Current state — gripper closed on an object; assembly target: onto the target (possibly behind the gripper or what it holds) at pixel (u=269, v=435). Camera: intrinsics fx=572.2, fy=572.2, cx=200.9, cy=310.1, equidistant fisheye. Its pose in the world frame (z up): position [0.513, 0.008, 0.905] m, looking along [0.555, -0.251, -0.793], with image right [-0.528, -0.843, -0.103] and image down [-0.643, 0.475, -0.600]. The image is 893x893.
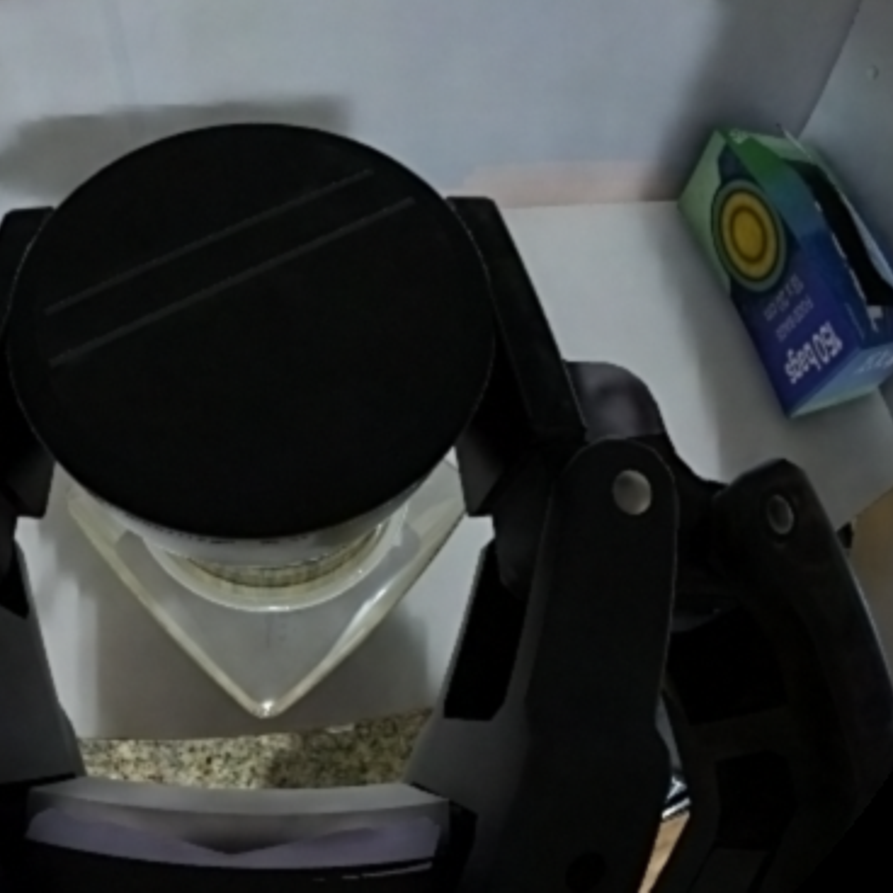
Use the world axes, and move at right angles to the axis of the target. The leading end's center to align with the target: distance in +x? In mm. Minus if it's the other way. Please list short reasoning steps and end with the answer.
Move right ≈ 2.3 mm, along [-0.56, -0.83, 0.00]
Move away from the camera ≈ -0.1 mm, along [0.83, -0.56, 0.00]
x: 2.3 × -0.56 + -0.1 × 0.83 = -1.4 mm
So: -1.4

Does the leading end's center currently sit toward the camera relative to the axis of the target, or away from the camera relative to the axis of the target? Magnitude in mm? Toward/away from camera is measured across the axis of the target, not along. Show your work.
Leading end at [252, 362], target at [269, 435]
Gap along the axis ≈ 23.6 mm
Pushed straight on, it lands at [256, 435]
Its miss has a component of 0.3 px away from the camera
Scale that way ≈ 5.33 px/mm
Offset = 0.3 / 5.33 = 0.1 mm
So: Away, 0.1 mm

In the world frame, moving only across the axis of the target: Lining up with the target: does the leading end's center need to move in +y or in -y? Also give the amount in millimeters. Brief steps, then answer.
Move right ≈ 2.3 mm, along [-0.56, -0.83, 0.00]
Move away from the camera ≈ -0.1 mm, along [0.83, -0.56, 0.00]
y: 2.3 × -0.83 + -0.1 × -0.56 = -1.9 mm
So: -y, 1.9 mm

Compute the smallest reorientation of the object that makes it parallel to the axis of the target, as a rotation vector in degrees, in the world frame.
[2, 3, 0]

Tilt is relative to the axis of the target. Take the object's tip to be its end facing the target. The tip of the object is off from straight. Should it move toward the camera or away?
toward

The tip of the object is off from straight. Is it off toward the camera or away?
away

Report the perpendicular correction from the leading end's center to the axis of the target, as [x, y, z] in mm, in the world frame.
[-1.3, -1.9, 0.0]
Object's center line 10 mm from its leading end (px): [250, 322]
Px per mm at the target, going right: 5.9
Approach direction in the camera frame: [0.10, 0.60, 0.79]
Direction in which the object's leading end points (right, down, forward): [0.10, 0.55, 0.83]
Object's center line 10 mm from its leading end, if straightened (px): [250, 318]
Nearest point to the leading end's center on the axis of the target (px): [269, 362]
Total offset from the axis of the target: 2.3 mm
